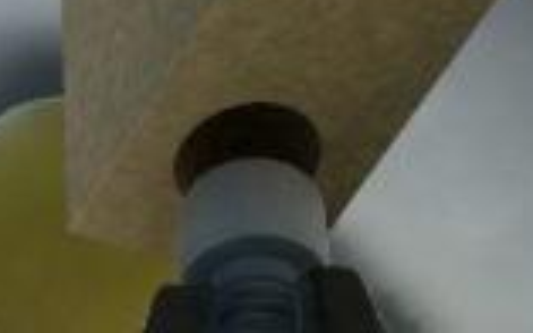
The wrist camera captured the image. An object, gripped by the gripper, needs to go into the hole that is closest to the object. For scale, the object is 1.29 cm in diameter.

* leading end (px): (252,206)
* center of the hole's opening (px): (248,161)
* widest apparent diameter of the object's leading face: 143 px
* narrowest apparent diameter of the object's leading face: 102 px
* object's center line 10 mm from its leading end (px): (256,311)
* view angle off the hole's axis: 48°
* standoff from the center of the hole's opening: 2.3 mm
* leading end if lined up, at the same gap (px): (252,181)
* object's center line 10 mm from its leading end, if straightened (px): (273,307)
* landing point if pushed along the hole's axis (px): (247,185)
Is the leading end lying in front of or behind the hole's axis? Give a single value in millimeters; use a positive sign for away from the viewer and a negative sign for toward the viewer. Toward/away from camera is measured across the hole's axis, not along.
3.0
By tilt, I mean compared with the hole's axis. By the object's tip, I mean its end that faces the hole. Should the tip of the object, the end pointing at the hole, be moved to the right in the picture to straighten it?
No
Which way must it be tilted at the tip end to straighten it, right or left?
left
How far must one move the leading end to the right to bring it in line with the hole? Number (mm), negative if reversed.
0.6
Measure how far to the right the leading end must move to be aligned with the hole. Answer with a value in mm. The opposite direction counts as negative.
0.6
